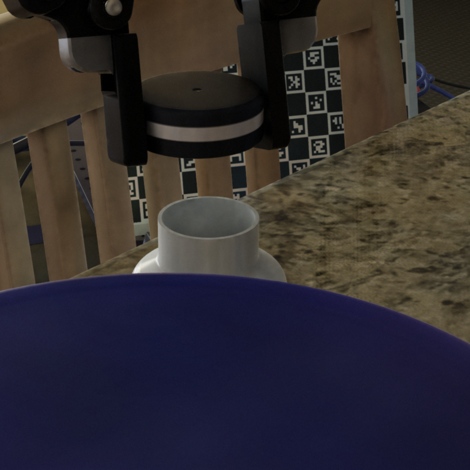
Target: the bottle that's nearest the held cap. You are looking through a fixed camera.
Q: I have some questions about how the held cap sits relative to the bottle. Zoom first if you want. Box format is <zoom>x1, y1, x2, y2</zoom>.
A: <zoom>90, 20, 360, 290</zoom>
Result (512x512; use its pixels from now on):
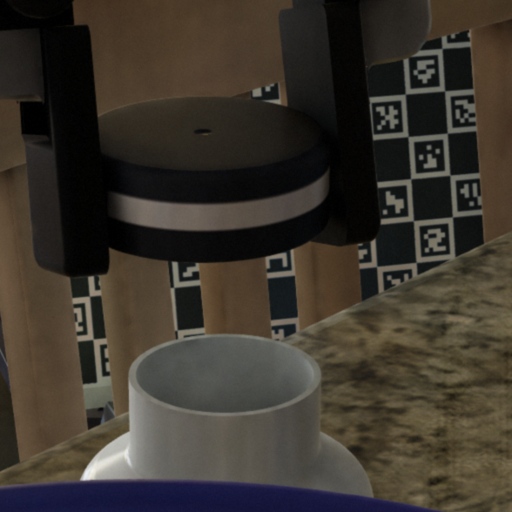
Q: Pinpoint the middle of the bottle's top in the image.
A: (224, 373)
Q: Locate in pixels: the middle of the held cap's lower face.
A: (204, 218)
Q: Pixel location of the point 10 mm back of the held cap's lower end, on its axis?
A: (203, 158)
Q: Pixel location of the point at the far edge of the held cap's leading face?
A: (204, 176)
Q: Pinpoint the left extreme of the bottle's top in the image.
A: (128, 373)
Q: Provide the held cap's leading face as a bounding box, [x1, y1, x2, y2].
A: [78, 176, 328, 264]
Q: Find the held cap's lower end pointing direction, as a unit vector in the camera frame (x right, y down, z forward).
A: [-0.01, 0.90, 0.43]
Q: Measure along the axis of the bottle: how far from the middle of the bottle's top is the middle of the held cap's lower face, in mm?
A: 27 mm
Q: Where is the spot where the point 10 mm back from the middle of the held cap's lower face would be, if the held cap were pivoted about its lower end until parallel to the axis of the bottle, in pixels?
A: (203, 159)
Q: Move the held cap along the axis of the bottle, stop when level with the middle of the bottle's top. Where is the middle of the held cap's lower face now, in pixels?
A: (204, 370)
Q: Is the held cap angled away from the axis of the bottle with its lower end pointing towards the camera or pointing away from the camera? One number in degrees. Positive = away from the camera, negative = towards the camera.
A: -1
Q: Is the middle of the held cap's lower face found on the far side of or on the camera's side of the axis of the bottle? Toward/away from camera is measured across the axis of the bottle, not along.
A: Far side
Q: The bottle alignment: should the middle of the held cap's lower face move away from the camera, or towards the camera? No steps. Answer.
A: Towards
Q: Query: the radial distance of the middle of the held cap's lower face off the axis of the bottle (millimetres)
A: 3 mm
